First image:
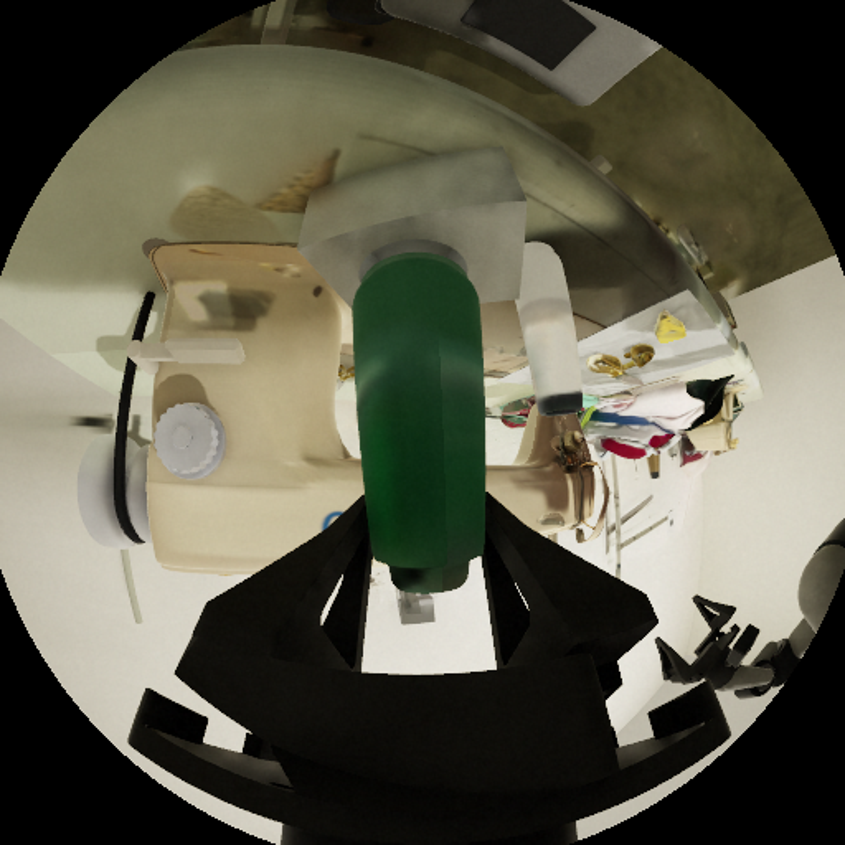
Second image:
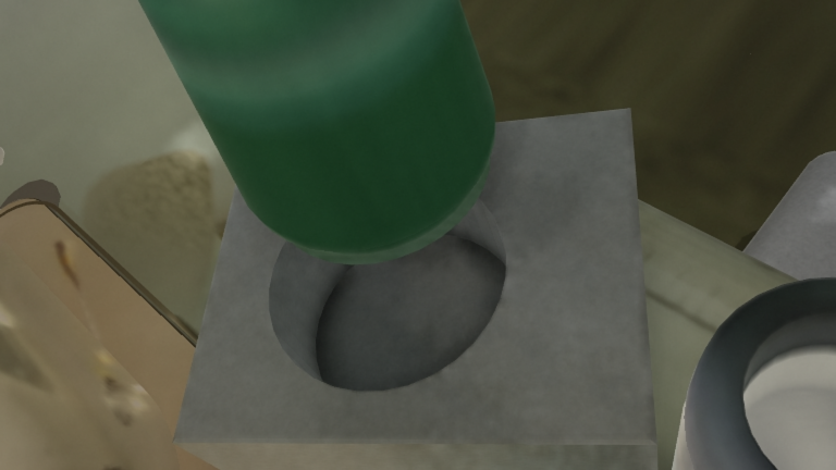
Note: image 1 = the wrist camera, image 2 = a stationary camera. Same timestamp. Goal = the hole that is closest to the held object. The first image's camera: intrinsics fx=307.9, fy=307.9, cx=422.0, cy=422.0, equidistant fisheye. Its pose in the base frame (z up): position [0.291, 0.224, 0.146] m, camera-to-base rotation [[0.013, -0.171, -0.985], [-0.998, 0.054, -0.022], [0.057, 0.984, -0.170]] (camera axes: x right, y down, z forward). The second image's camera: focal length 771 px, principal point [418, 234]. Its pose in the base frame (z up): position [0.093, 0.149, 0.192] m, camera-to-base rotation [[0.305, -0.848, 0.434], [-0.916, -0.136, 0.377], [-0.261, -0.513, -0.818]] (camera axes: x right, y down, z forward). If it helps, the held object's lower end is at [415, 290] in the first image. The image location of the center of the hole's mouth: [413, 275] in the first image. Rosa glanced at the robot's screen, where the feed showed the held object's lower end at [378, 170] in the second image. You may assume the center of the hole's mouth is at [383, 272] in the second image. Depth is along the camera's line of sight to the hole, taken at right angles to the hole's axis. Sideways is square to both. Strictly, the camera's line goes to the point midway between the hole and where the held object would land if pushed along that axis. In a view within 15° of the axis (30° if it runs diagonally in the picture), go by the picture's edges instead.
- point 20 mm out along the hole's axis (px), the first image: [415, 307]
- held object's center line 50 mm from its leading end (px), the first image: [420, 394]
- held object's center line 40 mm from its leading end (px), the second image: [314, 23]
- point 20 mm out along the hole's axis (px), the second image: [354, 227]
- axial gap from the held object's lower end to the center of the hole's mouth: 2.0 cm
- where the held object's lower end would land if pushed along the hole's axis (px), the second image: [403, 218]
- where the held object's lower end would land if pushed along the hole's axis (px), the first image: [413, 257]

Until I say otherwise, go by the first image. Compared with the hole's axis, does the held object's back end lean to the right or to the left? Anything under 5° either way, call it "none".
none

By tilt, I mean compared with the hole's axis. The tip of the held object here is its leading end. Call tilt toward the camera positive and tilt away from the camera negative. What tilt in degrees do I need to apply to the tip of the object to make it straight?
+5°

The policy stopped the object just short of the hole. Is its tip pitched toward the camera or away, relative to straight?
Its tip is pitched away from the camera.

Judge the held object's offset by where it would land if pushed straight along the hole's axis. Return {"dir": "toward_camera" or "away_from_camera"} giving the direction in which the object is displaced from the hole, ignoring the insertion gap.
{"dir": "toward_camera"}

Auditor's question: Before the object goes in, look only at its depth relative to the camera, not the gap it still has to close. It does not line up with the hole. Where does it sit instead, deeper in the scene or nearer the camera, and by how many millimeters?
Nearer the camera, 15 mm

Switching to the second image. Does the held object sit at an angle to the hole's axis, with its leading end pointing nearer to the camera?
yes

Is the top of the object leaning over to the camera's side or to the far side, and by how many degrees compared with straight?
To the far side, 4 degrees.
